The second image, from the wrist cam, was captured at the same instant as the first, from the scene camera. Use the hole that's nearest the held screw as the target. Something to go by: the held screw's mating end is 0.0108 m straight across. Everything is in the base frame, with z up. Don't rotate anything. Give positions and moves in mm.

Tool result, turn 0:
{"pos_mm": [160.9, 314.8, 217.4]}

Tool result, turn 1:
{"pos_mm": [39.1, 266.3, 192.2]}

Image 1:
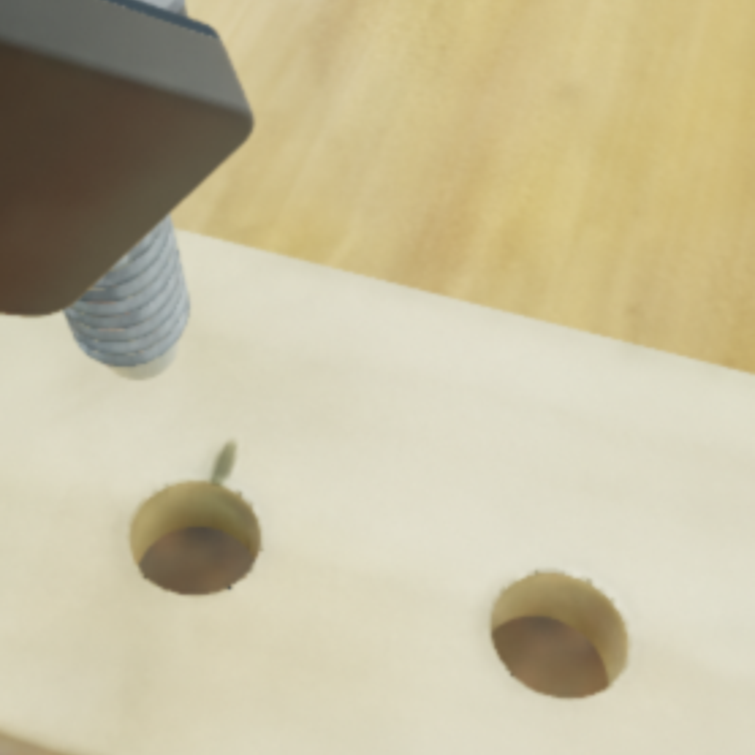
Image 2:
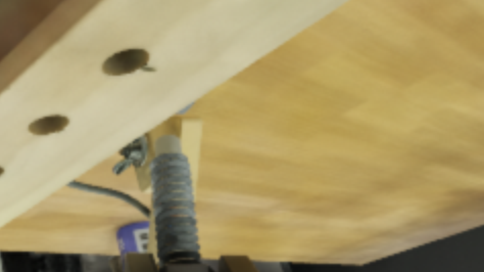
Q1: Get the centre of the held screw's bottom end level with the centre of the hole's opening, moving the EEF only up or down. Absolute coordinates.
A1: [39.1, 266.3, 163.7]
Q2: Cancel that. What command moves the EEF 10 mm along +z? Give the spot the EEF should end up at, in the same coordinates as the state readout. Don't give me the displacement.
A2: [39.1, 266.3, 202.2]
